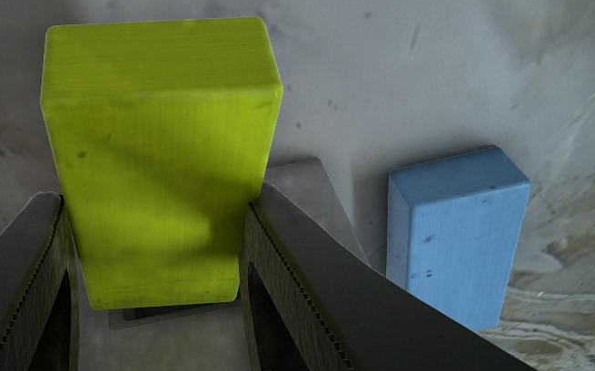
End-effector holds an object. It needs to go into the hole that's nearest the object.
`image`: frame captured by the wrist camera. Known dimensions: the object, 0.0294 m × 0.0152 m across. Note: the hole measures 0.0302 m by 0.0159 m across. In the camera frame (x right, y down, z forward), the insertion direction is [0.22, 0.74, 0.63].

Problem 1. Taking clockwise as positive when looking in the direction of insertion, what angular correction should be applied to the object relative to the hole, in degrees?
-1.6°
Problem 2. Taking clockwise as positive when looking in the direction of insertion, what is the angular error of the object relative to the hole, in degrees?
1.6°
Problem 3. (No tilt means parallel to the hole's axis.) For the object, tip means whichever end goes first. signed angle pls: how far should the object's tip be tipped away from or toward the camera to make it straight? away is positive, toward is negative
-15.7°
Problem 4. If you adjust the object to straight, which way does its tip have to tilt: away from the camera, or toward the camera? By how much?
Toward the camera, 15.7 degrees
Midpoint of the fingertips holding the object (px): (161,214)
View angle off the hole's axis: 41.4 degrees
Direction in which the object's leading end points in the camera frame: [0.01, 0.59, 0.81]
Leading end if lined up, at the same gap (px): (183,259)
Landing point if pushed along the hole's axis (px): (168,294)
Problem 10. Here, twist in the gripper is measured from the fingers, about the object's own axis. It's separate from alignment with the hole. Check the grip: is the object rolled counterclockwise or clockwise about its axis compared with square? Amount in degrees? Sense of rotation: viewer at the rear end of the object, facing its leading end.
Counterclockwise, 1.1 degrees
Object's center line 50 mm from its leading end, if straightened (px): (87,61)
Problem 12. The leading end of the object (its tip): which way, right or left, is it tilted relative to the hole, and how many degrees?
Left, 9.2°
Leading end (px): (161,274)
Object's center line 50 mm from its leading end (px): (159,101)
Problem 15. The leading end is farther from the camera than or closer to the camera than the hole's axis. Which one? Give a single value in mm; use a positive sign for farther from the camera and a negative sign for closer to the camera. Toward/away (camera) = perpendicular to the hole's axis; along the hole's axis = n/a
-2.1
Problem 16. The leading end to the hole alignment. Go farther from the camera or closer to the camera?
Farther
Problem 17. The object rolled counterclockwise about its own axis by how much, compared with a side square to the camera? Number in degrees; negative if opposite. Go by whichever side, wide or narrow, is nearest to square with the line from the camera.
3.3
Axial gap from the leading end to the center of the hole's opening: 6.5 mm
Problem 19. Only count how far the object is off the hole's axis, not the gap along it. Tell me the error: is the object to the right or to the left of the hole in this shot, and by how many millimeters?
To the left, 5.3 millimeters
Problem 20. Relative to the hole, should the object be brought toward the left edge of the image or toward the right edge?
It should be brought toward the right edge.
